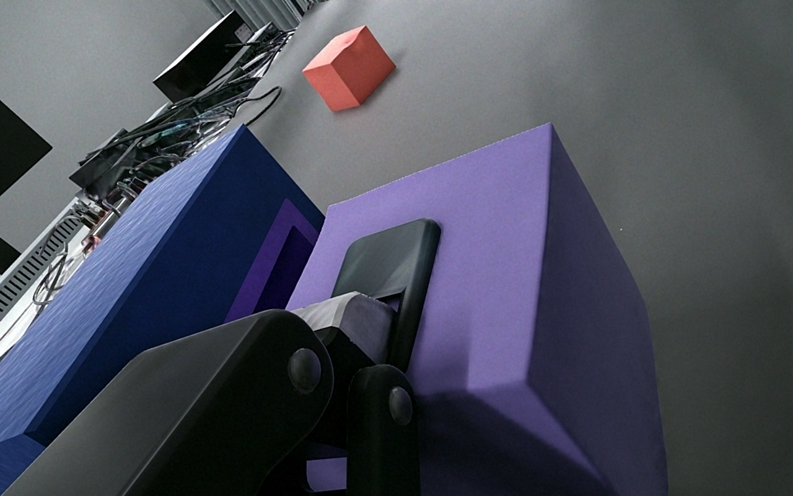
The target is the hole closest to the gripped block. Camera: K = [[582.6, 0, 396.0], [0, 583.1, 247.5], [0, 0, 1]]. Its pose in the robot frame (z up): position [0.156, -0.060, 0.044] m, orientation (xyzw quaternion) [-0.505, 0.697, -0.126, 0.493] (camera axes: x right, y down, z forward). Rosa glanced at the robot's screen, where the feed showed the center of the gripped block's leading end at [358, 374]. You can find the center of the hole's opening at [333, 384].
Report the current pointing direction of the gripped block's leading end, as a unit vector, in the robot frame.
[0.28, 0.96, 0.03]
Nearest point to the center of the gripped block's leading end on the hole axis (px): [360, 376]
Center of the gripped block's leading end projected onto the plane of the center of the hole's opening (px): [331, 382]

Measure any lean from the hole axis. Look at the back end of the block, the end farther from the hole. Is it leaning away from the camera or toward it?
Toward it

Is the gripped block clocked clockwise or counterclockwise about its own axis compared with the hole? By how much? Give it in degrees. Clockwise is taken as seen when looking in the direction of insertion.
1° counterclockwise
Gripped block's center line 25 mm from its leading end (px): [445, 358]

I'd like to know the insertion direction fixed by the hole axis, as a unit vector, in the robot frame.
[0.17, 0.98, 0.00]
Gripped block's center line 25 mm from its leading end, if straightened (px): [445, 346]

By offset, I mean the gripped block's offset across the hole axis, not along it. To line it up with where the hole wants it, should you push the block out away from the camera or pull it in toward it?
Push out

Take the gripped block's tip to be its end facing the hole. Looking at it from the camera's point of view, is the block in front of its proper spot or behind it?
front

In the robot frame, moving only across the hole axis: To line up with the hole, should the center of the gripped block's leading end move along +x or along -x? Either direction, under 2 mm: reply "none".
none

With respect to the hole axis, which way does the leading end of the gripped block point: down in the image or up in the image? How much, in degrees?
6° up
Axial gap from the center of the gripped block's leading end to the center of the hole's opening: 9 mm
